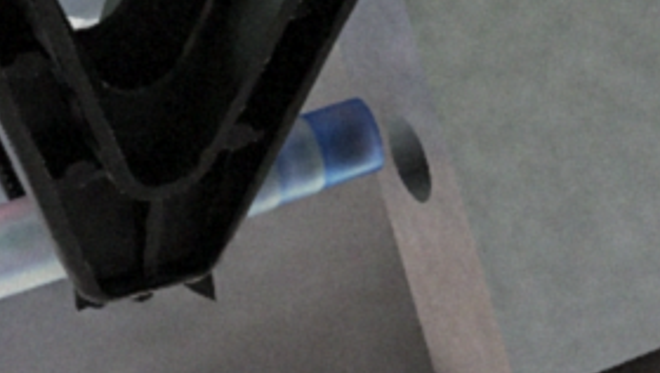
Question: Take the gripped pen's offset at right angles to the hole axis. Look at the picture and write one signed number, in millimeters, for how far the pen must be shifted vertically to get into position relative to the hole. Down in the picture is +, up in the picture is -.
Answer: +3.6 mm

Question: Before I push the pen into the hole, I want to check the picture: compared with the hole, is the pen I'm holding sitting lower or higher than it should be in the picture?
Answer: higher

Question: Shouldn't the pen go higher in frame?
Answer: No

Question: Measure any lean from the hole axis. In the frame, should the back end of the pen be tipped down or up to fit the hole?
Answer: down

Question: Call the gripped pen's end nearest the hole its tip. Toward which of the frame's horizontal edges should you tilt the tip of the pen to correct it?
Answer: Toward the top edge

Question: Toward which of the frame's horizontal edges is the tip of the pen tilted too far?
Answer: Toward the bottom edge
